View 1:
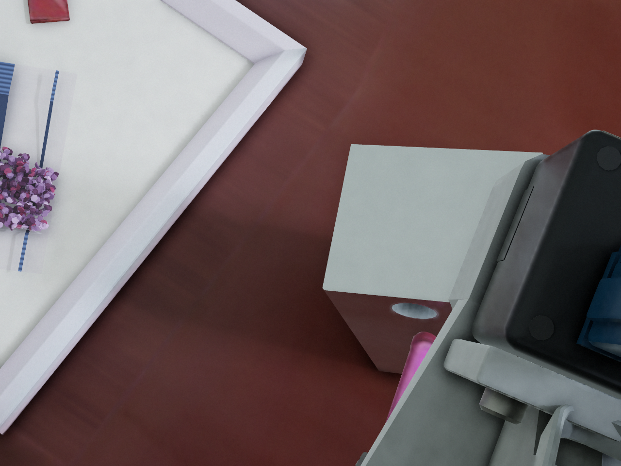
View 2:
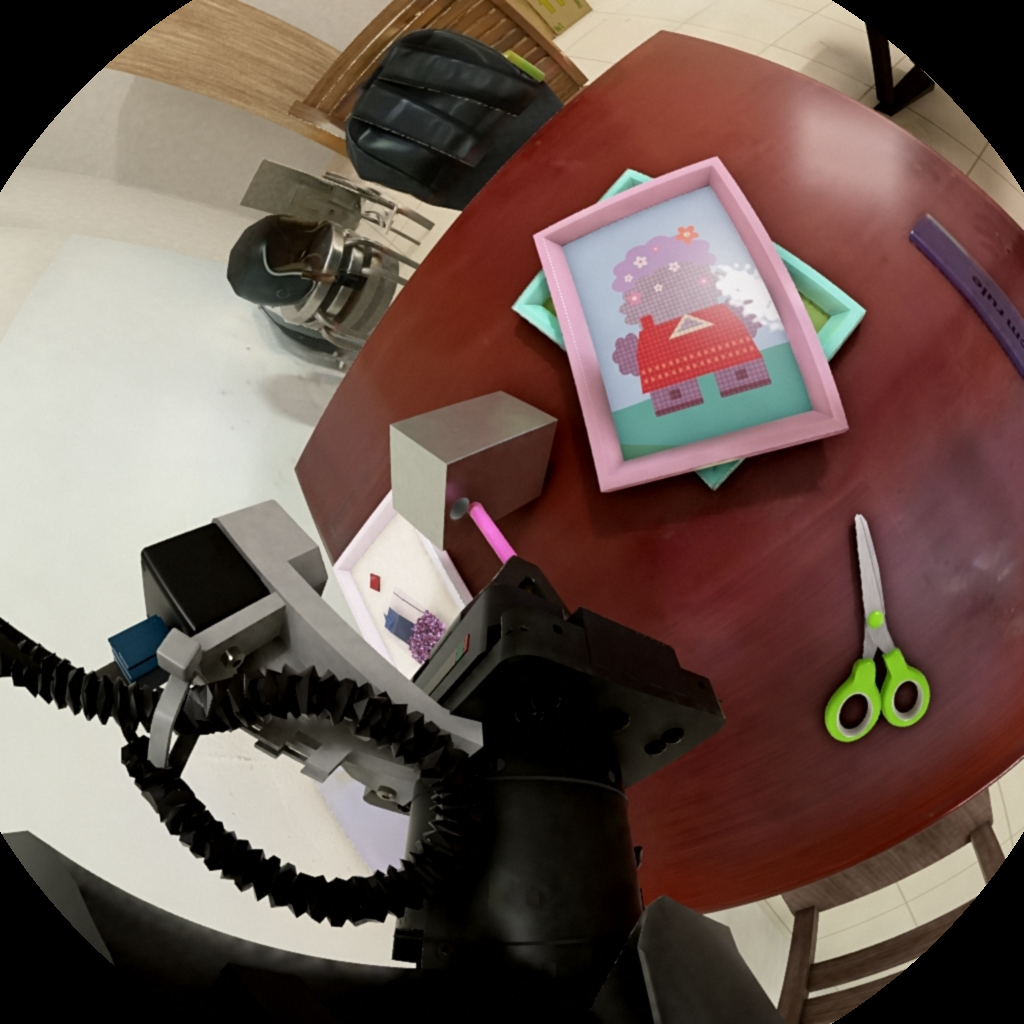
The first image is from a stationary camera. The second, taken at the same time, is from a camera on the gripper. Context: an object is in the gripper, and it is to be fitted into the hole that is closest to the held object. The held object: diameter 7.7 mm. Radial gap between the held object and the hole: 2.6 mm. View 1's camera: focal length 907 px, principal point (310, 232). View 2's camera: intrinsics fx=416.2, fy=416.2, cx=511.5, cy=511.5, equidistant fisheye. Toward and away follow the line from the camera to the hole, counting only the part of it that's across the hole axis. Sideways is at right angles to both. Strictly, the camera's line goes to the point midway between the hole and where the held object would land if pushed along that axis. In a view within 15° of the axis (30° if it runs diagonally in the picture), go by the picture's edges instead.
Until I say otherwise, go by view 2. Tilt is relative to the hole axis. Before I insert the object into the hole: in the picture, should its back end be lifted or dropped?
Lifted
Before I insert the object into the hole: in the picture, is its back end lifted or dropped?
Dropped
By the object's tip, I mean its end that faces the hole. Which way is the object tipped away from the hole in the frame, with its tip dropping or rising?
rising
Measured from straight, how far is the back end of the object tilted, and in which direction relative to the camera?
6°, toward the camera
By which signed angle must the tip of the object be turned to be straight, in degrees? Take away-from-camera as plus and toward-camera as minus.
-6°
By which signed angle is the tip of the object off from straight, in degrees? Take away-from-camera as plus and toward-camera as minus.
+6°
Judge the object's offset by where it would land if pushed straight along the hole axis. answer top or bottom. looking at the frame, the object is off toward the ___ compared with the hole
top
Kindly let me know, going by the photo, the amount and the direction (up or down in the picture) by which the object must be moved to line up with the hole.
Down, 5.0 mm
